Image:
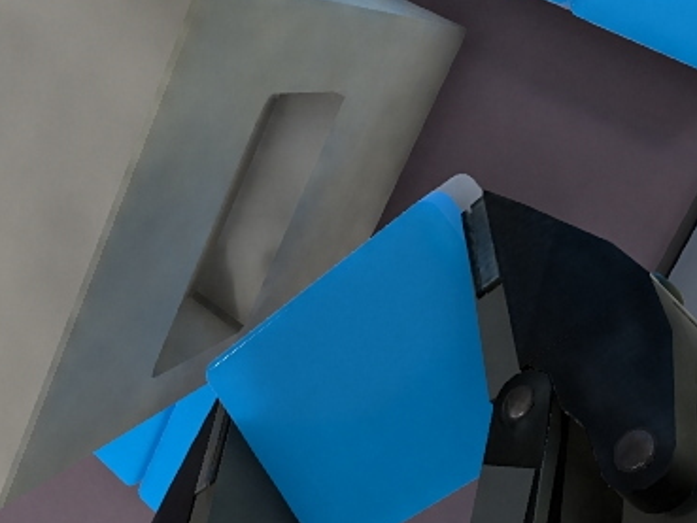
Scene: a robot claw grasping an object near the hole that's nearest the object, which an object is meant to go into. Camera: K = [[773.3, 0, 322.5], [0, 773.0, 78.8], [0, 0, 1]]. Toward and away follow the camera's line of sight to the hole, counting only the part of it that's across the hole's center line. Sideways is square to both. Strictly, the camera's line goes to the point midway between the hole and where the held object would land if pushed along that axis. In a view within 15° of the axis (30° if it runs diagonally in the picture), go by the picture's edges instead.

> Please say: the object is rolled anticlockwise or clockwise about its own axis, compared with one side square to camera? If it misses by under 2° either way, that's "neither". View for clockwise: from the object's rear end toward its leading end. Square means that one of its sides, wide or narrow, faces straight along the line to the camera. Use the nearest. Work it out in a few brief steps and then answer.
Across its leading end, its midline runs from (237, 343) to (446, 180)
Square to the camera, that would run from (214, 359) to (450, 179)
So it's rolled about 27° anticlockwise
Answer: anticlockwise
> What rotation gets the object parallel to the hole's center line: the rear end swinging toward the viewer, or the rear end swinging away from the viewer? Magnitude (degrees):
toward, 15°
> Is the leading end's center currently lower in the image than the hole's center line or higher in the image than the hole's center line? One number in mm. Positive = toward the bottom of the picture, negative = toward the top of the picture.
-2.2
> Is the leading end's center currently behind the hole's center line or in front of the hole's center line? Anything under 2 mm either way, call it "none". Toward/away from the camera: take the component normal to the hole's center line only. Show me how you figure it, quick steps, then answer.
Leading end at (335, 267), hole at (253, 228)
Gap along the axis ≈ 15.2 mm
Pushed straight in, it lands at (267, 222)
Its miss has a component of 8.3 px away from the viewer
Scale that way ≈ 2.13 px/mm
Offset = 8.3 / 2.13 = 3.9 mm
Answer: behind
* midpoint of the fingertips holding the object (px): (400, 344)
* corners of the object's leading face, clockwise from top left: (198, 372), (424, 196), (465, 168), (270, 319)
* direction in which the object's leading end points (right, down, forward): [-0.60, -0.78, 0.21]
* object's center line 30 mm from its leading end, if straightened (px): (490, 369)
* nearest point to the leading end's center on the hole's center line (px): (323, 274)
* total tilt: 25°
